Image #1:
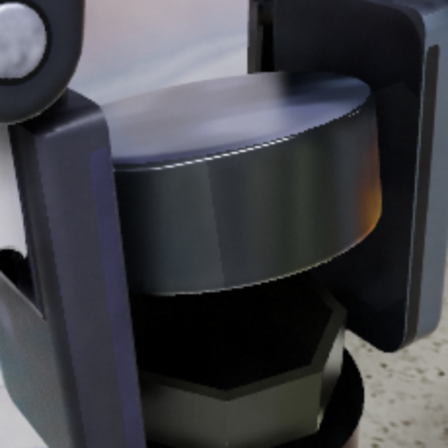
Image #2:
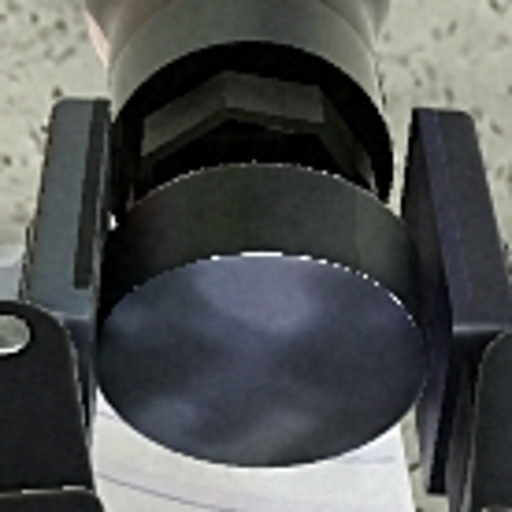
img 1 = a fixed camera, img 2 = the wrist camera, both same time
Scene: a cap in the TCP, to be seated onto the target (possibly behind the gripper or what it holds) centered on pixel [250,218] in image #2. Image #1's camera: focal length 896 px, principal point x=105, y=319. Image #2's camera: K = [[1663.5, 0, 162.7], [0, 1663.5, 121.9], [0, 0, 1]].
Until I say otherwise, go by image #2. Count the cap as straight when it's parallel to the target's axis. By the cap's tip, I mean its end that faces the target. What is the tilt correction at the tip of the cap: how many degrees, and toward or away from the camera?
15° away from the camera
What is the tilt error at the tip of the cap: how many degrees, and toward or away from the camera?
15° toward the camera
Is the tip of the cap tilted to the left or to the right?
The tip is tilted to the right.
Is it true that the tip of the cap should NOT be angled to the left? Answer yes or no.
no
